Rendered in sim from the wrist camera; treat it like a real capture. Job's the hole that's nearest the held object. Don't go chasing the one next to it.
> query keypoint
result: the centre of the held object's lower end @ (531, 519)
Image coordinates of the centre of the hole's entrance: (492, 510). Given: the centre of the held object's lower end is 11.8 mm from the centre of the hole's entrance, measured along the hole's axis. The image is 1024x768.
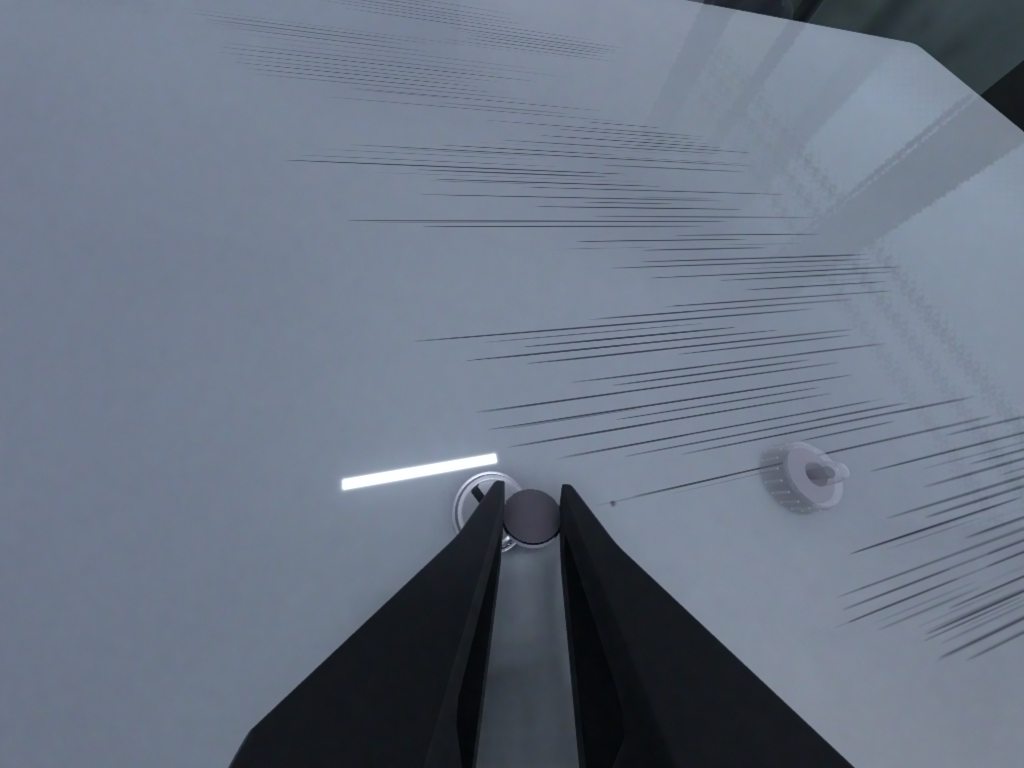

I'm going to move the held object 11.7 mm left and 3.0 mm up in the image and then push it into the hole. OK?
No. Swing the held object's back end 8 degrees right and 30 degrees down in the image, pivoting on its leading end. Then make that move, and slide it straight in.
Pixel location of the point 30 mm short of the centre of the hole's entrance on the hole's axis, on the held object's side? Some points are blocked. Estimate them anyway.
(505, 507)
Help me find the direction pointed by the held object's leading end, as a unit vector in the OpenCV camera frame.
[-0.01, 0.81, 0.59]
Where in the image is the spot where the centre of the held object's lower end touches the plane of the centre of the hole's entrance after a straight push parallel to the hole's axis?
(524, 519)
